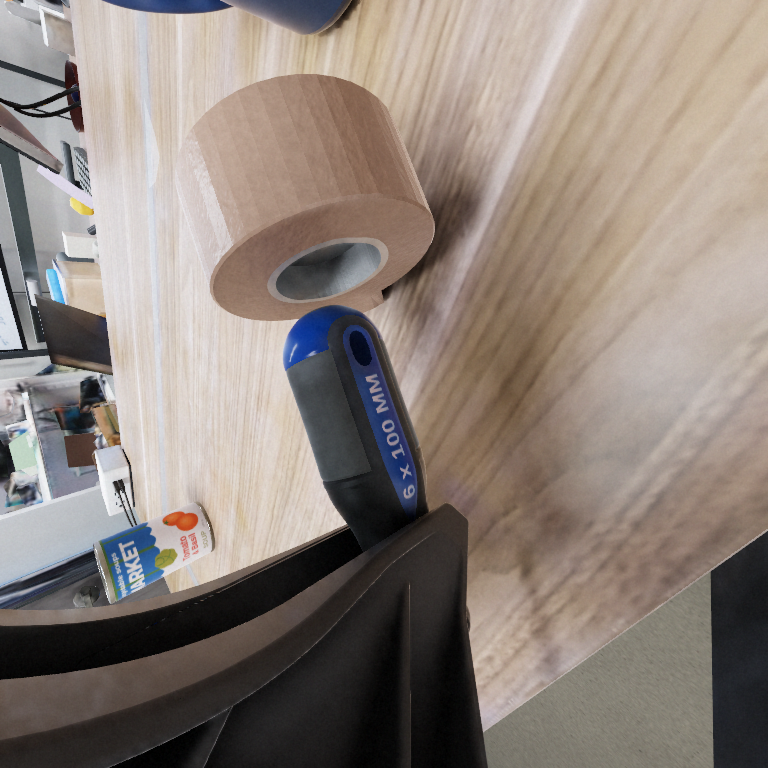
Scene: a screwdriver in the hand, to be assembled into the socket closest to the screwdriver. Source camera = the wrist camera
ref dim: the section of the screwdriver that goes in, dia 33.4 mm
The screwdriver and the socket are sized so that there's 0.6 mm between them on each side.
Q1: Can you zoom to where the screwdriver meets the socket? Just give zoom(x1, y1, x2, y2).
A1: zoom(90, 140, 500, 550)
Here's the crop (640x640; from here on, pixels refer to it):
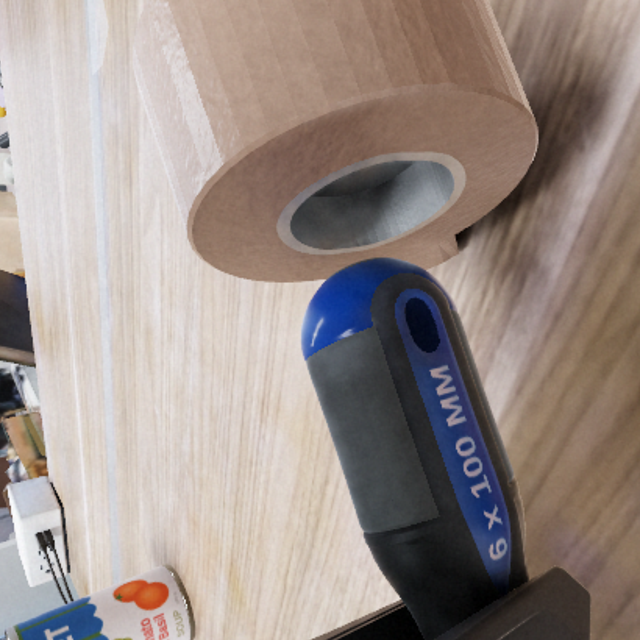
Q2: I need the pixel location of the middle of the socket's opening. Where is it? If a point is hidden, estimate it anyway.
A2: (375, 210)
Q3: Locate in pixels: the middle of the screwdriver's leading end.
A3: (360, 268)
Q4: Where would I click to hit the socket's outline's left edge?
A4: (292, 237)
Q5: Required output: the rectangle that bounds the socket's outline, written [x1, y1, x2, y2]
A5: [290, 160, 454, 249]
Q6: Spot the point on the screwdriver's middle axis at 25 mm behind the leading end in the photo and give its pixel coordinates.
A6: (397, 378)
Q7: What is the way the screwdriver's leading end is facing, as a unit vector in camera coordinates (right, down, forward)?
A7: [-0.33, -0.94, 0.05]
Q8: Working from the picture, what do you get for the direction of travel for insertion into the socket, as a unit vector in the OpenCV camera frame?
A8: [-0.34, -0.94, 0.08]
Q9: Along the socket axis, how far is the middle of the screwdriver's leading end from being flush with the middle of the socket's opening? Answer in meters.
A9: 0.0085 m
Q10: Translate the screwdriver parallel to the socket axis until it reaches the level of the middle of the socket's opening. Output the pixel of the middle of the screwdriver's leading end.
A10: (347, 232)
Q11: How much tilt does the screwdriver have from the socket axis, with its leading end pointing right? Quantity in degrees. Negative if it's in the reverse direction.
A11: 1
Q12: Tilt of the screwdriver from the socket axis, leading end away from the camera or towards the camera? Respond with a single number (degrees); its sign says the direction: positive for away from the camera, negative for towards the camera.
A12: -2
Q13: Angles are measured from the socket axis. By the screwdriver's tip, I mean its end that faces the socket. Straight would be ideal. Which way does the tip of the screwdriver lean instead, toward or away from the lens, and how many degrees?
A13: Toward the lens, 2°
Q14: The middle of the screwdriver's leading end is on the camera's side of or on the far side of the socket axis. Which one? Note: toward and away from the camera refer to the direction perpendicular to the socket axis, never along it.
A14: far side
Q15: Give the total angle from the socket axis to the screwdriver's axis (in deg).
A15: 2
